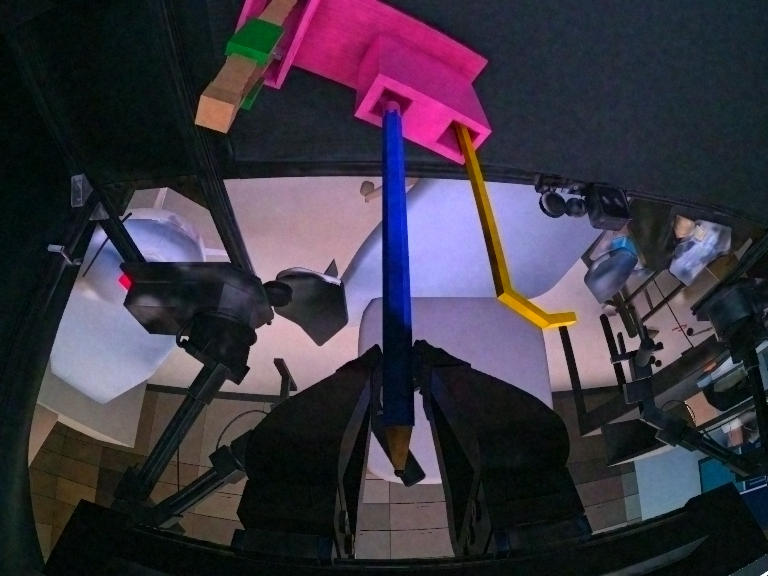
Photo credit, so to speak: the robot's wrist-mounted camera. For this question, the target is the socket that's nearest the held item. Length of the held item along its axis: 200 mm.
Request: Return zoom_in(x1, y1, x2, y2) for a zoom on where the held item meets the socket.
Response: zoom_in(320, 60, 420, 160)
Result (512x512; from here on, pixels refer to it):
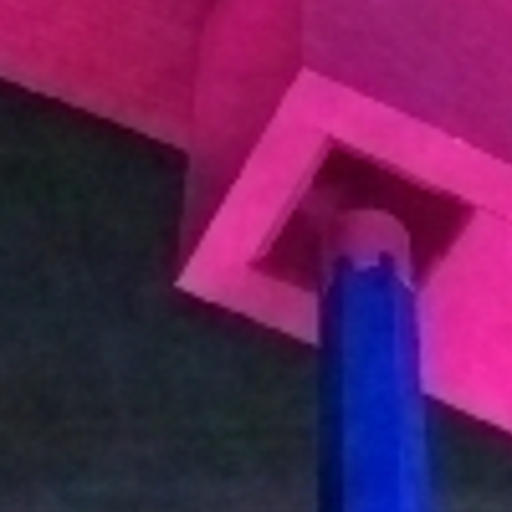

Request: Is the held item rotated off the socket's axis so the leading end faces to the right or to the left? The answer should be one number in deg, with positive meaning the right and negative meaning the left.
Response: 1

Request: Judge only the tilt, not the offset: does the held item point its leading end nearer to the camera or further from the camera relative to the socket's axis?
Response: Nearer
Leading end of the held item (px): (365, 239)
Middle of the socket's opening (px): (362, 235)
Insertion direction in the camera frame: [-0.01, -0.83, 0.56]
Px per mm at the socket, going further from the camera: 7.0
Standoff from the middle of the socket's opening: 1 mm
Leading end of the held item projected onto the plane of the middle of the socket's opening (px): (365, 234)
